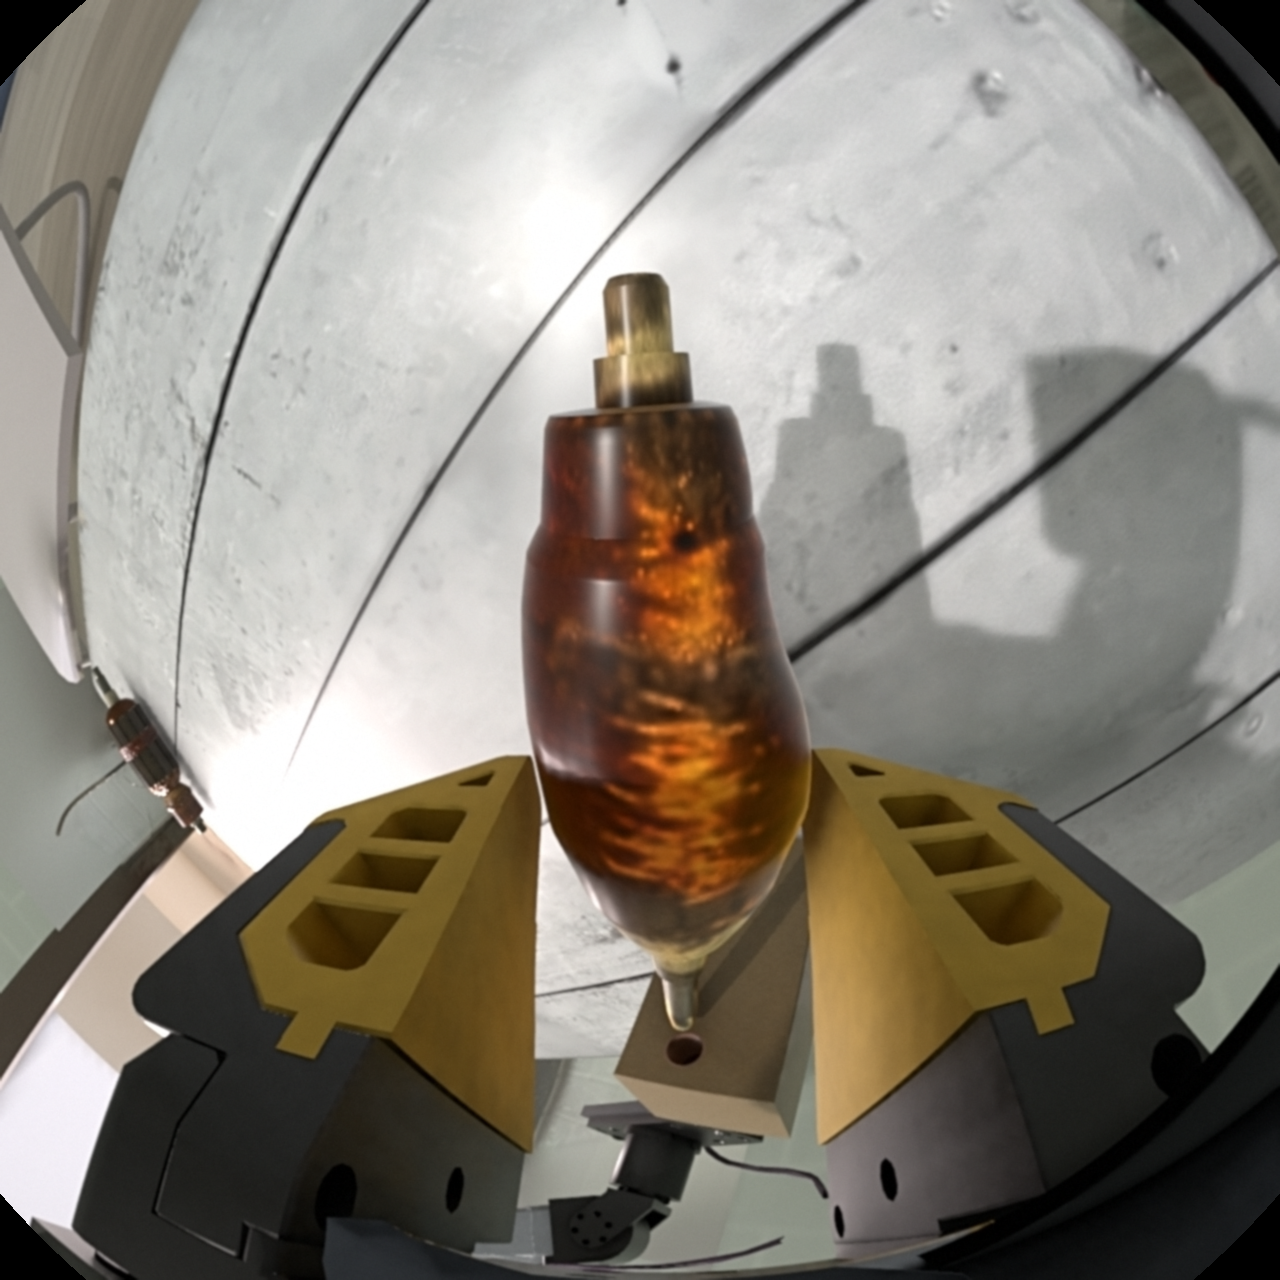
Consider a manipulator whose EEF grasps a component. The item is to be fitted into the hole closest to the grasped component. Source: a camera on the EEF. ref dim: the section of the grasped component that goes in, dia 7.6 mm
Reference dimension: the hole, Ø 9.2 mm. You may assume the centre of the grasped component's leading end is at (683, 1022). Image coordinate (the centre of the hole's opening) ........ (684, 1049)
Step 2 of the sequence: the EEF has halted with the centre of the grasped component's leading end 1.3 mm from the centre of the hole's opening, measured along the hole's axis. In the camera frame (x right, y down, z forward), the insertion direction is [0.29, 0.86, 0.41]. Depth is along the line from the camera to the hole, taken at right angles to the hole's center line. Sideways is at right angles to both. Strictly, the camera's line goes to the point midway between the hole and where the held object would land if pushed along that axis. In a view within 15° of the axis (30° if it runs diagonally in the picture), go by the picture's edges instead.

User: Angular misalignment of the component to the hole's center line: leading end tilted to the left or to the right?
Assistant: left
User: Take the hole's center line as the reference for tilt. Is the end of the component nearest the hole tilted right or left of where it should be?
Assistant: left
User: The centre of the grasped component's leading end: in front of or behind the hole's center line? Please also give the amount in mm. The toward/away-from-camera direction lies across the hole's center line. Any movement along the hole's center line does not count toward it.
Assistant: 6.5 mm behind
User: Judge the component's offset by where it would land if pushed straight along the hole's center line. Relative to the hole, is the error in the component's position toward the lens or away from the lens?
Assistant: Away from the lens
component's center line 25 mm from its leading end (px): (679, 973)
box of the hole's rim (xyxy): [666, 1033, 702, 1065]
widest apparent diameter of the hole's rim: 37 px
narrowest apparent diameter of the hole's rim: 31 px
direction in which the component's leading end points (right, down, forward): [0.09, 0.90, 0.43]
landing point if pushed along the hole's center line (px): (684, 1024)
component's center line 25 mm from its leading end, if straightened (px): (655, 976)
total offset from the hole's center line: 7.3 mm
